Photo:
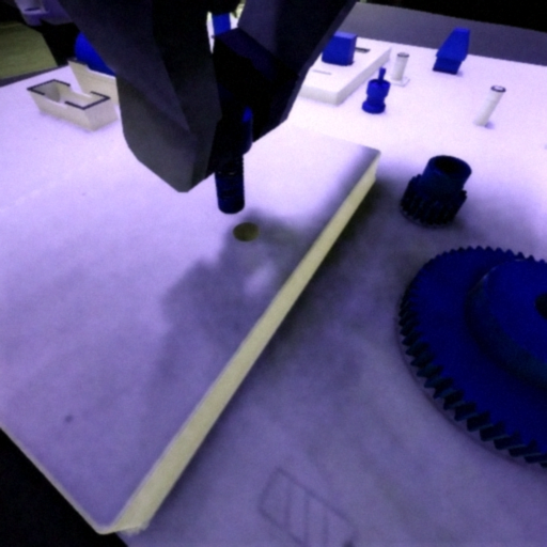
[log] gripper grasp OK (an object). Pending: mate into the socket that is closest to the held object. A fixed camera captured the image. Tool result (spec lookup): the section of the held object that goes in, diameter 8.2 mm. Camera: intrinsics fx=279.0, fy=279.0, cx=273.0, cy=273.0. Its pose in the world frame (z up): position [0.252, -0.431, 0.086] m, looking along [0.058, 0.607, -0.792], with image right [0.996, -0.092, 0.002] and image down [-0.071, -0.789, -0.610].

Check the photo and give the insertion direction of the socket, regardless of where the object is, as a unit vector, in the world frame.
[0.00, 0.00, -1.00]

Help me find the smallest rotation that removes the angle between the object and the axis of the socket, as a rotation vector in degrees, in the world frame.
[-2, -3, 0]

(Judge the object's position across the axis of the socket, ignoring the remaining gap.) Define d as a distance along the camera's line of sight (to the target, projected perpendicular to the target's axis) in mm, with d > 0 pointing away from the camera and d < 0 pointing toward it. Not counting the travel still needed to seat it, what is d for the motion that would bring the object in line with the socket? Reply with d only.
-2

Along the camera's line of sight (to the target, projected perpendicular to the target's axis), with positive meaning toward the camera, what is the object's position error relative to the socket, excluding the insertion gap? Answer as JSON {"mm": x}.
{"mm": -2}

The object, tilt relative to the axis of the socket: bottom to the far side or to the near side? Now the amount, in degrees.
Far side, 2°

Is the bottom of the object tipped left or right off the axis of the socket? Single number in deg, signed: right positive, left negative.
-3

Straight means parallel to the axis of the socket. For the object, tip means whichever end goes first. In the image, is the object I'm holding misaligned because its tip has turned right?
No

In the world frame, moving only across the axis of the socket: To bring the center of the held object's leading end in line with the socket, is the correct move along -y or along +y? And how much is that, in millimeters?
-y, 2 mm

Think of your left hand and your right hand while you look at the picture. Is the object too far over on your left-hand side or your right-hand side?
It's too far over on the left-hand side.
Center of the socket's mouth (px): (246, 231)
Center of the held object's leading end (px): (231, 206)
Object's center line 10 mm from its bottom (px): (229, 178)
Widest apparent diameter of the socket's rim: 27 px
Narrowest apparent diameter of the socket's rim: 19 px
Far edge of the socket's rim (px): (245, 222)
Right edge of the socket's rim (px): (259, 229)
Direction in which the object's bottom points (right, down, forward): [-0.06, 0.59, 0.81]
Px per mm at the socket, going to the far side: 2.1
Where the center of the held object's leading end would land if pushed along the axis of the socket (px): (234, 227)
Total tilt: 4°
